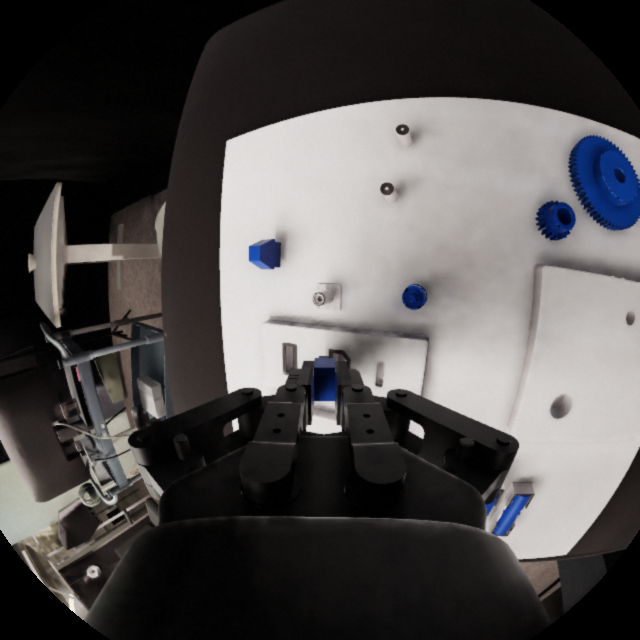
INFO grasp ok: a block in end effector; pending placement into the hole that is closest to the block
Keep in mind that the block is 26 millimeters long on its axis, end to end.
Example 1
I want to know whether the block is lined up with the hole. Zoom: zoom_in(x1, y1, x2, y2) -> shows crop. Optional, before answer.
zoom_in(270, 320, 370, 420)
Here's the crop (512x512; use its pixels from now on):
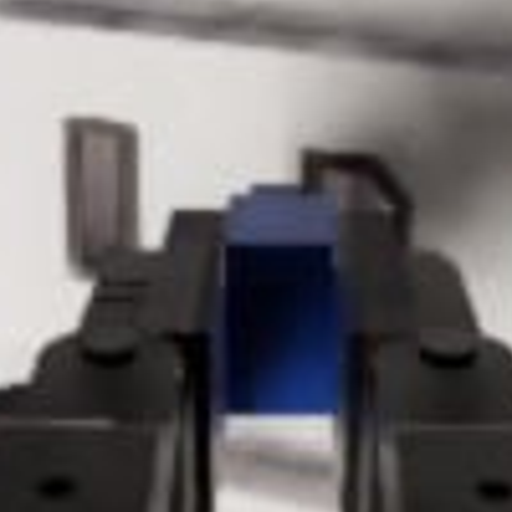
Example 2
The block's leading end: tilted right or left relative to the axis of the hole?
left
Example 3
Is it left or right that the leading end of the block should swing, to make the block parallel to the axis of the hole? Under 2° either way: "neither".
right
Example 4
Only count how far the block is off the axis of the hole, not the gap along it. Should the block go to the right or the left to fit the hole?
It should go to the right.
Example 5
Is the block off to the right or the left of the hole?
It's off to the left.
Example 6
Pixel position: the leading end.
[281, 245]
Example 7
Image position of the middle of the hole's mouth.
[353, 243]
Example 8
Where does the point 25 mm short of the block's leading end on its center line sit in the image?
[279, 327]
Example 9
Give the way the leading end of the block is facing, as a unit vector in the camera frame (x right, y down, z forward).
[0.03, -0.18, 0.98]
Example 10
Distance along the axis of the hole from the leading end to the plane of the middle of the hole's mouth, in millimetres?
5 mm
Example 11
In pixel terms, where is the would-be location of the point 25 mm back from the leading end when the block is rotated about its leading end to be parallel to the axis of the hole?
[190, 318]
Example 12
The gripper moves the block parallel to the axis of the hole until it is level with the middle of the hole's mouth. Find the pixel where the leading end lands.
[297, 233]
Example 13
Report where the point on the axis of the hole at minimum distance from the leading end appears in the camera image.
[338, 257]
